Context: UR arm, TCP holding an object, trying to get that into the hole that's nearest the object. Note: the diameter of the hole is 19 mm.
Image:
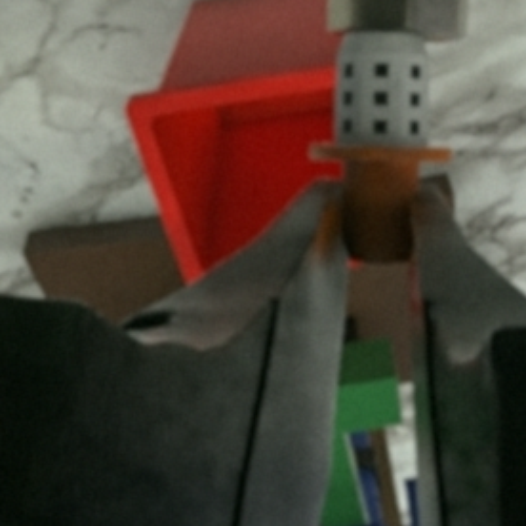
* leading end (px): x=384, y=36
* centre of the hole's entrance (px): x=397, y=37
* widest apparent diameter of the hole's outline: 97 px
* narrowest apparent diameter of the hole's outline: 7 px
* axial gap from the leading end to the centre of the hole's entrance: 0.4 mm
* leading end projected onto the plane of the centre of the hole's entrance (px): x=384, y=34
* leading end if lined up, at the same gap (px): x=397, y=39

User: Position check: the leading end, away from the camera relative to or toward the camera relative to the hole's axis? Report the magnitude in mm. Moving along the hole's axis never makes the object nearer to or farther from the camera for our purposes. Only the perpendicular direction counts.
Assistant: Hard to tell from this view: somewhere between 19.0 mm toward and 3.0 mm away. A closer look or another angle would help.

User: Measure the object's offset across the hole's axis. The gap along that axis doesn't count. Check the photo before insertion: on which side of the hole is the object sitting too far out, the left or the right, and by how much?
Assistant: The left, 2.6 mm

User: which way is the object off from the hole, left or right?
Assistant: left

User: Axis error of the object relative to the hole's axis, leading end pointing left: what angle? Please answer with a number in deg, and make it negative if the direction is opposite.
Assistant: 1

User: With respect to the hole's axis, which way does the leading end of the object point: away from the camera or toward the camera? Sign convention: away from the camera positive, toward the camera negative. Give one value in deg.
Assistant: 3

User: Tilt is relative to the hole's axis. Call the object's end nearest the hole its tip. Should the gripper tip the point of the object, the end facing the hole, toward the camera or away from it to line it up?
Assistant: Toward the camera
